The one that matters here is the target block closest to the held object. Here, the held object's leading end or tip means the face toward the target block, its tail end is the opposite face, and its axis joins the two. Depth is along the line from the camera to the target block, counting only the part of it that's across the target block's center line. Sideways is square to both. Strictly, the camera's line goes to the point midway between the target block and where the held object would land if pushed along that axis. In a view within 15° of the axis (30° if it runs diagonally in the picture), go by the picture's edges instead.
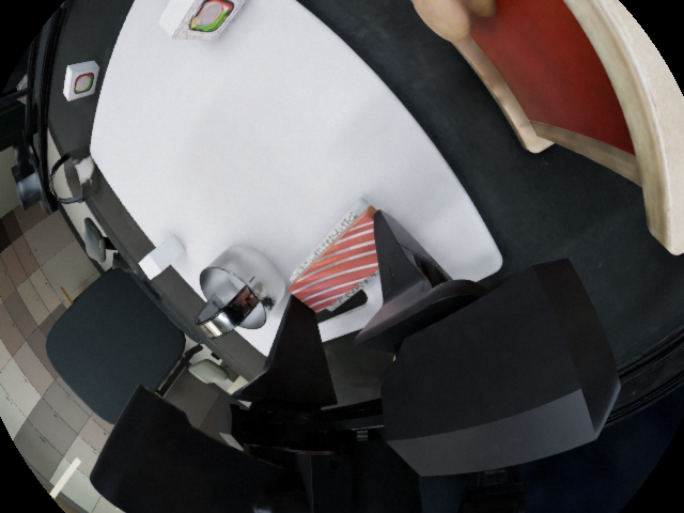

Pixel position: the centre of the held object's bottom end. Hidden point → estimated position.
[343, 260]
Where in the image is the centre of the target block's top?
[339, 269]
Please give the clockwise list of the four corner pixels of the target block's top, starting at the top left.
[351, 208], [405, 255], [330, 313], [287, 280]
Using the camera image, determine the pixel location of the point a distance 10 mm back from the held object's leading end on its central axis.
[338, 271]
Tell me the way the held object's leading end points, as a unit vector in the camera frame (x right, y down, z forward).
[0.26, -0.57, 0.78]
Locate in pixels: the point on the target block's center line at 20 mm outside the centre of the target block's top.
[328, 291]
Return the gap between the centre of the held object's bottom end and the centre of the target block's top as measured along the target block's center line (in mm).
2.5 mm
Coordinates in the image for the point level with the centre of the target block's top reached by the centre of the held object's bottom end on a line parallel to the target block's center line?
[344, 258]
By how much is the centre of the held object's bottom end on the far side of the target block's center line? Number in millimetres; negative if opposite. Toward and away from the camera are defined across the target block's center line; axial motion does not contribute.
-9.1
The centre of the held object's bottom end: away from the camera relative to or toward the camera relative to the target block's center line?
toward
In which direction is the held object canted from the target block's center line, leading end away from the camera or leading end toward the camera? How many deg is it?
toward, 1 degree
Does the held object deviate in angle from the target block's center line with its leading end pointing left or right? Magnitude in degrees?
left, 2 degrees
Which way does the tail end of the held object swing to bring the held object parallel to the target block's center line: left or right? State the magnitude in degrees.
left, 2 degrees
